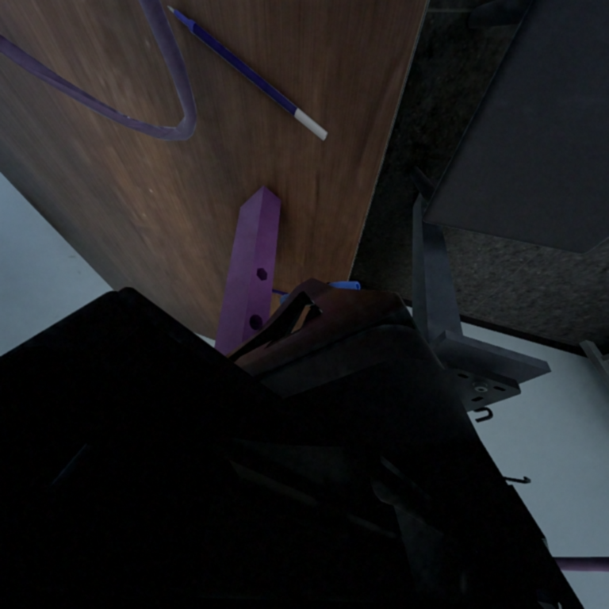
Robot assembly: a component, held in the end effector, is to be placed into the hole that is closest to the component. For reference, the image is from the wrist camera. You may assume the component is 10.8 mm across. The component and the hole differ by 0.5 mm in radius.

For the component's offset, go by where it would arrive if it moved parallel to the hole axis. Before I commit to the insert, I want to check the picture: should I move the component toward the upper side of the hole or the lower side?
Move it toward the lower side in the picture.

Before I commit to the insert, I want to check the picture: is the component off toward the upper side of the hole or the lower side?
It's off toward the upper side in the picture.

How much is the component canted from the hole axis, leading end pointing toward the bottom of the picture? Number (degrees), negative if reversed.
-3

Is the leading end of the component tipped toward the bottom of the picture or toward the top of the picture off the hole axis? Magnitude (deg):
up, 3°

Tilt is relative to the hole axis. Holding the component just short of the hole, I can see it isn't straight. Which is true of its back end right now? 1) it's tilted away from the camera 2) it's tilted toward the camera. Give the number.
2

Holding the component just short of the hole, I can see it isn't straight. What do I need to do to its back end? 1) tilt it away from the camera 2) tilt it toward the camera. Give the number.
1

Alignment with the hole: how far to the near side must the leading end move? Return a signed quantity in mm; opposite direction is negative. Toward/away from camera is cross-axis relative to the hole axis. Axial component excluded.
3.8

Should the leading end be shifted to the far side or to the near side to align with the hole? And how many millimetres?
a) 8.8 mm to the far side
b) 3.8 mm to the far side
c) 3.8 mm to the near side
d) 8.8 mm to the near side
c

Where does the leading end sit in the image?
(284, 301)

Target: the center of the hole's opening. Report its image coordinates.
(256, 322)

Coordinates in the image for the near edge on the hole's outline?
(249, 324)

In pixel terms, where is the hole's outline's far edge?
(262, 320)

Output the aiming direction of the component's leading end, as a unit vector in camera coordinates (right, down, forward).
[-0.69, 0.12, 0.71]

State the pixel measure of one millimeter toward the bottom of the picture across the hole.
1.4

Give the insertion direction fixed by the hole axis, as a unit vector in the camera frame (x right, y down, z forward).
[-0.75, 0.20, 0.64]

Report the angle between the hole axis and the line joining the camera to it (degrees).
36°

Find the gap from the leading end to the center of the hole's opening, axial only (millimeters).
30.4 mm

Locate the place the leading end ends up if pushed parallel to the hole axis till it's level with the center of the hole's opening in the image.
(257, 310)

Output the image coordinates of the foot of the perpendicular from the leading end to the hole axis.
(284, 315)
